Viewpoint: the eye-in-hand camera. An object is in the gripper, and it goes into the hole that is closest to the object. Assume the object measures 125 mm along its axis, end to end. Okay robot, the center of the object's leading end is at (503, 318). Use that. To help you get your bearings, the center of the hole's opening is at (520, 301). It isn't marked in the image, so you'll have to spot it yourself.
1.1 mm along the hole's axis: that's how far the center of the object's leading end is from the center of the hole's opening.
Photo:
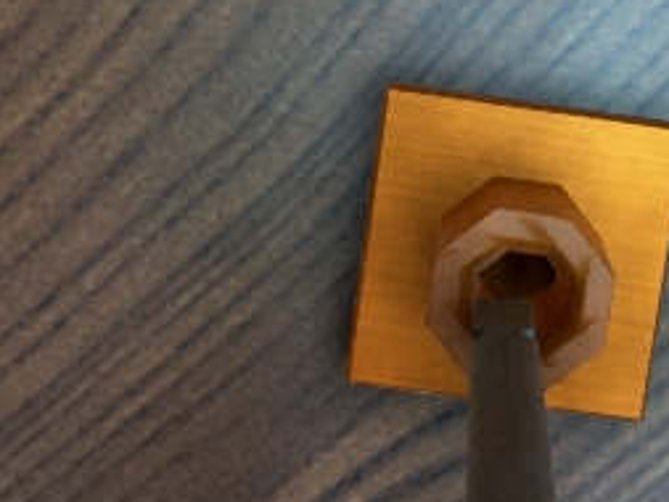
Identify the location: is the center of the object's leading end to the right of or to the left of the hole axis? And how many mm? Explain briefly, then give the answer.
Leading end at (503, 318), hole at (520, 301)
Gap along the axis ≈ 1.1 mm
Pushed straight in, it lands at (503, 316)
Its miss has a component of 17.9 px left
Scale that way ≈ 6.99 px/mm
Offset = 17.9 / 6.99 = 2.6 mm
Answer: 2.6 mm left
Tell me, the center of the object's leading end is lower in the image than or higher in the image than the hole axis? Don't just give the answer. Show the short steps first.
Leading end at (503, 318), hole at (520, 301)
Gap along the axis ≈ 1.1 mm
Pushed straight in, it lands at (503, 316)
Its miss has a component of 15.0 px toward the bottom of the picture
Scale that way ≈ 6.82 px/mm
Offset = 15.0 / 6.82 = 2.2 mm
Answer: Lower
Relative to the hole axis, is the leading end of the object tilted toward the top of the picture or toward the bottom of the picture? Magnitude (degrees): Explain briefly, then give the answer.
Leading end at (503, 318)
50 mm back along its center line: (509, 472)
If it were straight, that would be at (509, 443)
The difference has a component of 29.8 px toward the bottom of the picture
At about 9.02 px/mm, that's 29.8 / 9.02 = 3.3 mm
Its tail end leans asin(3.3 / 50) = 4° that way, so its leading end points toward the top of the picture
Answer: 4° up
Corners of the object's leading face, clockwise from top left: (477, 295), (527, 294), (528, 340), (479, 342)
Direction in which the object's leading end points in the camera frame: [-0.03, -0.19, 0.98]
